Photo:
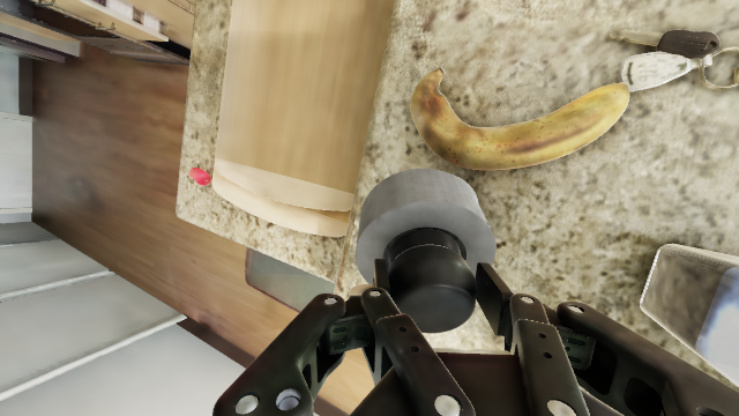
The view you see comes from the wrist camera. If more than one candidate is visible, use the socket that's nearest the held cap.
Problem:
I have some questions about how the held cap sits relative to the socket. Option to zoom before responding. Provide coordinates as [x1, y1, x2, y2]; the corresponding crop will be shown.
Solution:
[370, 180, 540, 350]
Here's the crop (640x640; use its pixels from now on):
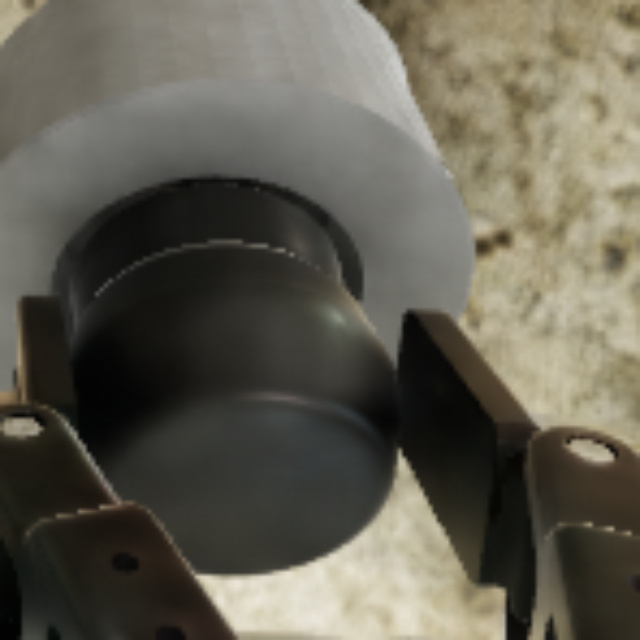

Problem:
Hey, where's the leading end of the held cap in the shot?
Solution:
(203, 289)

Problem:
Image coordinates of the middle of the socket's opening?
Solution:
(203, 298)

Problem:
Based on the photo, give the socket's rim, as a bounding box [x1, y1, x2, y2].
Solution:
[49, 176, 362, 401]

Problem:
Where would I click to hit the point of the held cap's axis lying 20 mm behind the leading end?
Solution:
(218, 375)

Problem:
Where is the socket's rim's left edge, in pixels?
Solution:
(51, 316)

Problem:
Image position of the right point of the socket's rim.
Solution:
(363, 279)

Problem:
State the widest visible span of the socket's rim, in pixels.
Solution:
315

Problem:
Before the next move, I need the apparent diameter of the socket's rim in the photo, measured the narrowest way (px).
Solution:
223

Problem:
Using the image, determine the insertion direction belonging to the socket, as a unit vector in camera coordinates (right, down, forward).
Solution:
[0.05, -0.56, 0.82]

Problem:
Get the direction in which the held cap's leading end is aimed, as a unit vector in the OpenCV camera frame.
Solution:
[0.04, -0.55, 0.84]

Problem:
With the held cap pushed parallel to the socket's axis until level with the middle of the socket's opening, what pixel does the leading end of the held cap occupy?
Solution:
(201, 277)

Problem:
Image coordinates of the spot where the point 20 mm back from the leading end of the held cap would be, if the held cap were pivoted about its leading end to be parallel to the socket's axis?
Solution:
(216, 377)

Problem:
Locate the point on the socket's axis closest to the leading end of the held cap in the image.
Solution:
(205, 309)

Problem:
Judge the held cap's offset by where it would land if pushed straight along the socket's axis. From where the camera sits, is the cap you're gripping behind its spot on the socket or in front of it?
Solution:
In front

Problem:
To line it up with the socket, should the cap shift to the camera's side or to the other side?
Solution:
the other side
